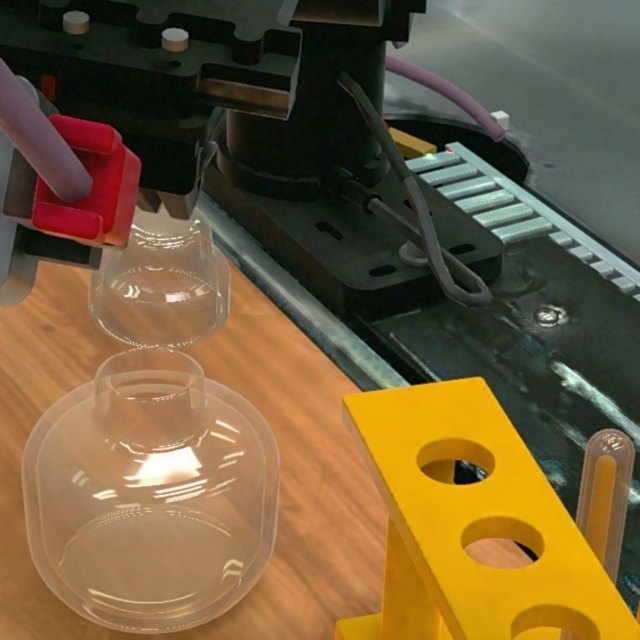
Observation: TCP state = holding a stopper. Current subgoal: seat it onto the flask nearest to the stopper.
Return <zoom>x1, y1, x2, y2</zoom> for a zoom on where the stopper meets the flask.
<zoom>60, 170, 340, 450</zoom>
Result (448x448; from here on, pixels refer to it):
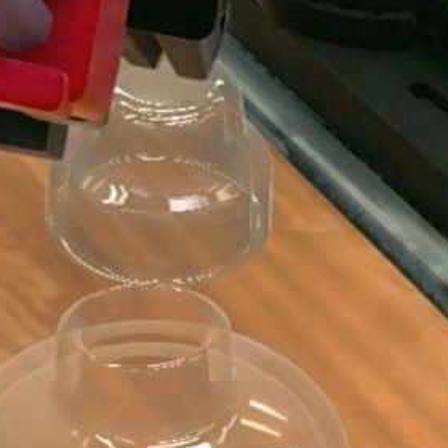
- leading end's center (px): [158, 221]
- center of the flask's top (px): [143, 324]
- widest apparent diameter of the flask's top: 168 px
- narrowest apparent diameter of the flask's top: 92 px
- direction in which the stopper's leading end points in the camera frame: [-0.09, 0.79, 0.61]
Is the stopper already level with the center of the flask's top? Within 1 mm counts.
no
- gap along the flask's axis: 20.9 mm
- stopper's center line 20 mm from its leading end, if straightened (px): [156, 120]
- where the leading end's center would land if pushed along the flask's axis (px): [159, 322]
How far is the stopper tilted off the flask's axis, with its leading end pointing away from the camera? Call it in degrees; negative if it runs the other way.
6
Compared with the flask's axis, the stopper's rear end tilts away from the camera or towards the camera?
towards
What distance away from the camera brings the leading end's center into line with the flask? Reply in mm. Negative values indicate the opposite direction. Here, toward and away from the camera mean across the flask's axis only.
-0.6
